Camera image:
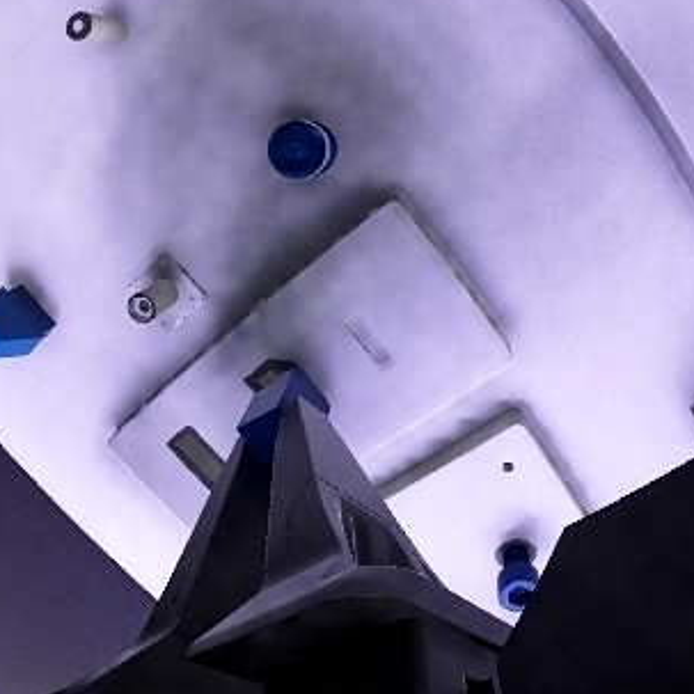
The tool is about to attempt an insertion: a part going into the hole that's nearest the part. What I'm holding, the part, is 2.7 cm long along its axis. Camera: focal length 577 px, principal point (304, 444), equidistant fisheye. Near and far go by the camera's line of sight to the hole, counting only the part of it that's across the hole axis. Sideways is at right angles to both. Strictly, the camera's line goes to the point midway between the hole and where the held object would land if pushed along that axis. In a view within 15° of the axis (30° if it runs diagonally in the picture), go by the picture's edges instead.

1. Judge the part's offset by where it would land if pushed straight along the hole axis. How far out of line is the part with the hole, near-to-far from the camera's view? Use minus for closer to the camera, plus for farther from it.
-4.3 mm
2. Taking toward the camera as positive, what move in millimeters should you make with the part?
-4.3 mm
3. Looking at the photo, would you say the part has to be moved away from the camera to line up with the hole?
Yes
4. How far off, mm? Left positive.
-3.5 mm
